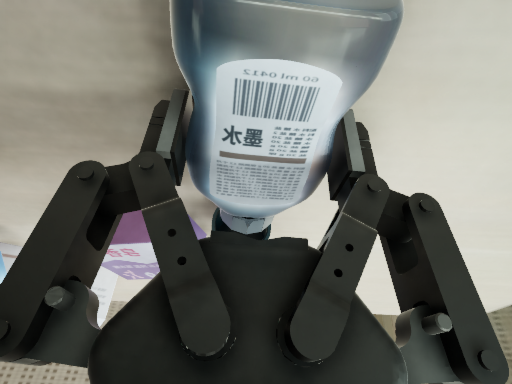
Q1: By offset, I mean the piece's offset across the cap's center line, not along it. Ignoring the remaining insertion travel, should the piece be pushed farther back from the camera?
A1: No.
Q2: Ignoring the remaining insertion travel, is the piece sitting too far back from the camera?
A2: Yes.
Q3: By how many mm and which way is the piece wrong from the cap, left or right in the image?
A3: 2 mm right
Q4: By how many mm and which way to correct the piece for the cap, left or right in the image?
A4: 2 mm left
